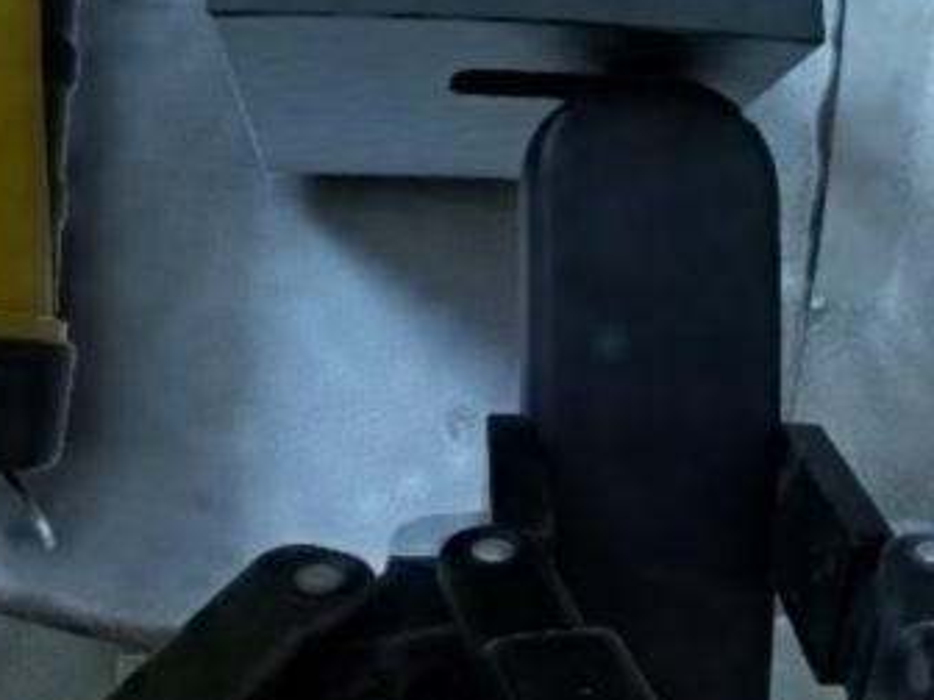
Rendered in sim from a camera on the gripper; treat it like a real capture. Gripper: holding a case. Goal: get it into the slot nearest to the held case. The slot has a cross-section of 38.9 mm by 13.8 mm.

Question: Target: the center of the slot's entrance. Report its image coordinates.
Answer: (576, 87)

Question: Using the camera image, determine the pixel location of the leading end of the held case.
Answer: (647, 80)

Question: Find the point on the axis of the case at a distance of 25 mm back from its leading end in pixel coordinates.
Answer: (650, 247)

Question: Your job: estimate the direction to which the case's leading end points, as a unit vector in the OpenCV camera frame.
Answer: [0.00, -1.00, -0.02]

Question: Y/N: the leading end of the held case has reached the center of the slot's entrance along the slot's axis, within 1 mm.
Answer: Yes

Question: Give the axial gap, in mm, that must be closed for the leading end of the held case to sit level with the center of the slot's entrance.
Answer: 1 mm

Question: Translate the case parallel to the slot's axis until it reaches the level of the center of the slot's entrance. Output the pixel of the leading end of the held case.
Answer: (647, 75)

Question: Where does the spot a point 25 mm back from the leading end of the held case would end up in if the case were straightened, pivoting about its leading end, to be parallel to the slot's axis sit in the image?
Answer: (650, 246)

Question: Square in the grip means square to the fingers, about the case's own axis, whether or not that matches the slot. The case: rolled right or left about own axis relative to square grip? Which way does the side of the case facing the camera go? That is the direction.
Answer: Right

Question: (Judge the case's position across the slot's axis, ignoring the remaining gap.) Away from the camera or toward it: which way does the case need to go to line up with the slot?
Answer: away

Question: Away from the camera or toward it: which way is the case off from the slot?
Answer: toward

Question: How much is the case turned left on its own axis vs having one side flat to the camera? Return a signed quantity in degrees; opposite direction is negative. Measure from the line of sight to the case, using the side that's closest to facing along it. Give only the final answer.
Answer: -17

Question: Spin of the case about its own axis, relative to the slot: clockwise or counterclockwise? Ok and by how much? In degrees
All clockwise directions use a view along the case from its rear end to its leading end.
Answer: Clockwise, 3°

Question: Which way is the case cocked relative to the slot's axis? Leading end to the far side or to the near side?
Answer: Near side

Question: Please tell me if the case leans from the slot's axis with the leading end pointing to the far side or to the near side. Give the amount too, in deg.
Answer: Near side, 3°
